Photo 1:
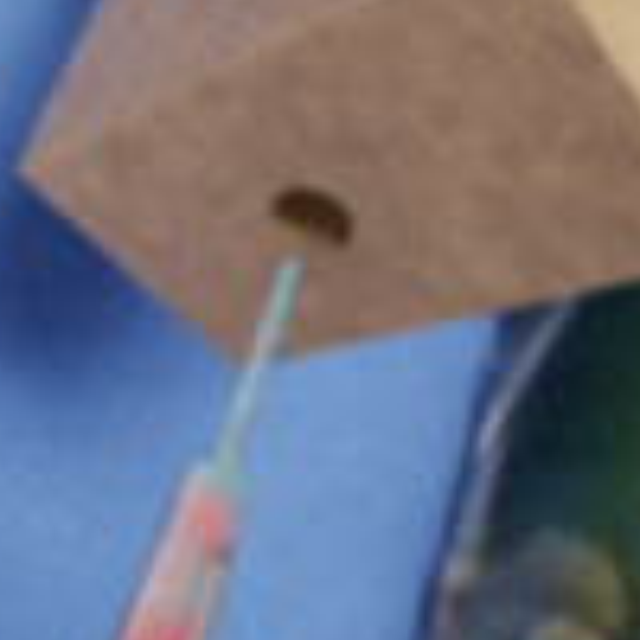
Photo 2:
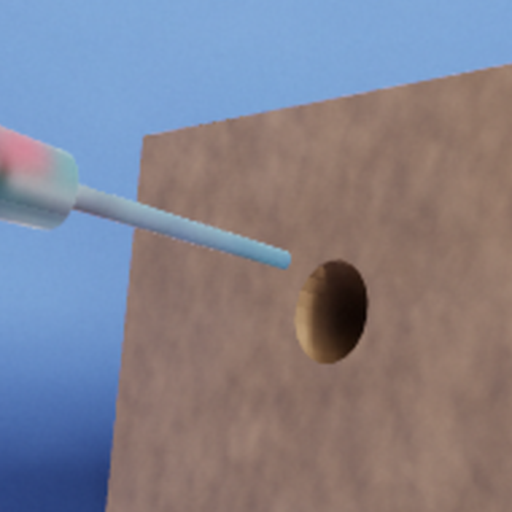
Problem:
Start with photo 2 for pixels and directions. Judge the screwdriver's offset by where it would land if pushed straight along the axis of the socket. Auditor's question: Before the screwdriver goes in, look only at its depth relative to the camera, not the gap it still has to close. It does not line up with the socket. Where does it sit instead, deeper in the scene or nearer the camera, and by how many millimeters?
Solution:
Nearer the camera, 1.5 mm

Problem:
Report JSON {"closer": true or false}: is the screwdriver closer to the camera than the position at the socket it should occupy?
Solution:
{"closer": true}

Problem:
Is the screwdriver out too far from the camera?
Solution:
No

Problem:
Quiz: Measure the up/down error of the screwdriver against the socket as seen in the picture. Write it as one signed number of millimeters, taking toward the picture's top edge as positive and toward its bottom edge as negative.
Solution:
+2.4 mm

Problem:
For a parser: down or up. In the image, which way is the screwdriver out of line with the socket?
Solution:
up
